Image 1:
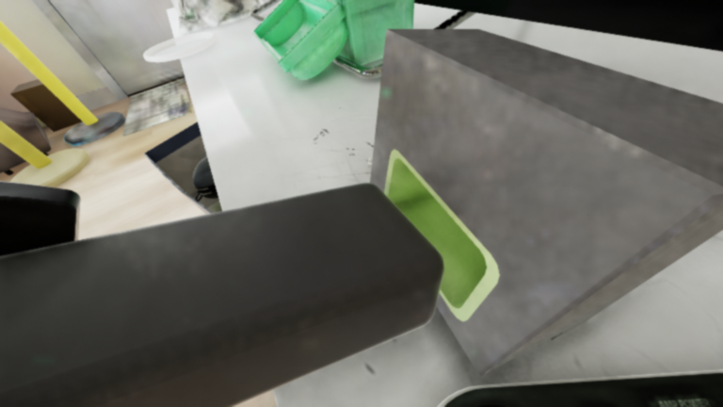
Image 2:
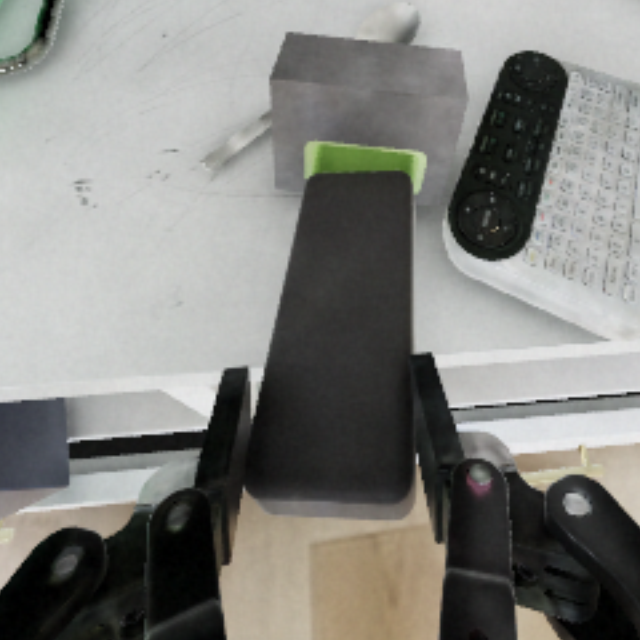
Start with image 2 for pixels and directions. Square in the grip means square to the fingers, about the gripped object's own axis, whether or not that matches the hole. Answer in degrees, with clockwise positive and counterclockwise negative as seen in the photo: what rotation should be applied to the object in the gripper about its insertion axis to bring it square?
+9°

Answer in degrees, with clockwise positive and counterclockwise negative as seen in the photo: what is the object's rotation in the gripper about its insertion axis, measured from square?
-9°

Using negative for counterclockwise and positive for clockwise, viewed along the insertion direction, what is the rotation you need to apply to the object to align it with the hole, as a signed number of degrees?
+11°

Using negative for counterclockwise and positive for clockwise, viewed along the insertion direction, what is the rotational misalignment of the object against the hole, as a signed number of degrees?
-11°

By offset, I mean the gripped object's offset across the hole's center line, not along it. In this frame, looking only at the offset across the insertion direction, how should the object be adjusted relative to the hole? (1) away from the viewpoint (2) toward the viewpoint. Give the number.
2

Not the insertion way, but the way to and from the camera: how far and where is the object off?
5 mm too far from the camera
